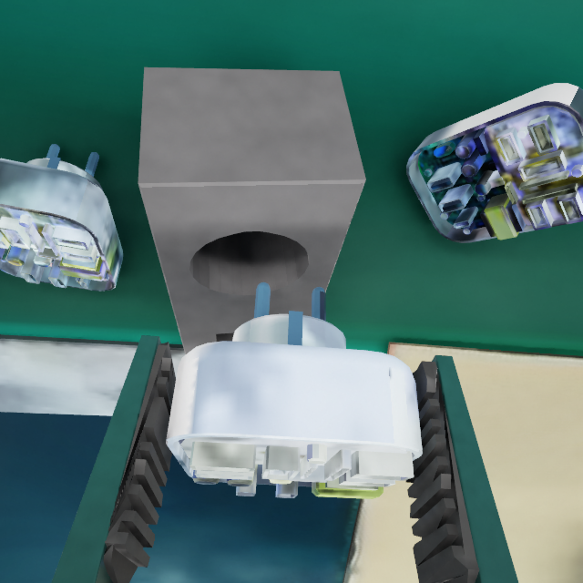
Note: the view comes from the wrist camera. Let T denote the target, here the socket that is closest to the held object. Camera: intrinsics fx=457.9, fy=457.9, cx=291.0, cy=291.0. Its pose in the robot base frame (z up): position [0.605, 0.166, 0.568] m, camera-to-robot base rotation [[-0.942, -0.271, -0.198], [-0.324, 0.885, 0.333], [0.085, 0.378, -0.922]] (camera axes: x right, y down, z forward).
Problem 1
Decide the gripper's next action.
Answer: Tilt the held object's back end 8° right, pivoting on its leading end. Move the held object 13 mm left and 6 mm towards the camera. Then push it straight in.

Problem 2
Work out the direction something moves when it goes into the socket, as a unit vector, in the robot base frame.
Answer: [0.25, -0.59, -0.77]

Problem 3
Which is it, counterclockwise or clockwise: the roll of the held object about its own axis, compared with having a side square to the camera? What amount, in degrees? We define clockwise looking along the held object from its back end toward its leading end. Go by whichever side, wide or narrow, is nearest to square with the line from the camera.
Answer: 5° clockwise

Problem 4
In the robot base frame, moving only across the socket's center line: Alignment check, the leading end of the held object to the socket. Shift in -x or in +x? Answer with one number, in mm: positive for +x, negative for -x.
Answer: +14

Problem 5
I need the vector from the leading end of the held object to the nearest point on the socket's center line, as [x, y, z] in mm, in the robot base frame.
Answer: [13.8, 1.4, 3.5]

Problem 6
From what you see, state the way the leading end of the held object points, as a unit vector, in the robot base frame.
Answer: [0.11, -0.62, -0.77]

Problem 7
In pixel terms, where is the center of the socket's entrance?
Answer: (250, 266)

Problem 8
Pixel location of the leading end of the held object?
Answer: (291, 285)

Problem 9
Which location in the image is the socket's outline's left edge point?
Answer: (190, 273)

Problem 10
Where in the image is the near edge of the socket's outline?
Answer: (244, 232)

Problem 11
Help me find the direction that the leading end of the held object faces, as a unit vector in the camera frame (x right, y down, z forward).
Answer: [0.03, -0.87, 0.49]

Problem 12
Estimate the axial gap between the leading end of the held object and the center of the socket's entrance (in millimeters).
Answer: 6

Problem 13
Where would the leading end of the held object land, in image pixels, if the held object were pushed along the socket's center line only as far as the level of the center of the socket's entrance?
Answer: (289, 271)

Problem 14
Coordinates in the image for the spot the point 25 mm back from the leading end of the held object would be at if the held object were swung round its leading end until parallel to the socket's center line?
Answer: (300, 354)

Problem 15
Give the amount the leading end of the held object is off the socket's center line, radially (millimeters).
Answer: 14
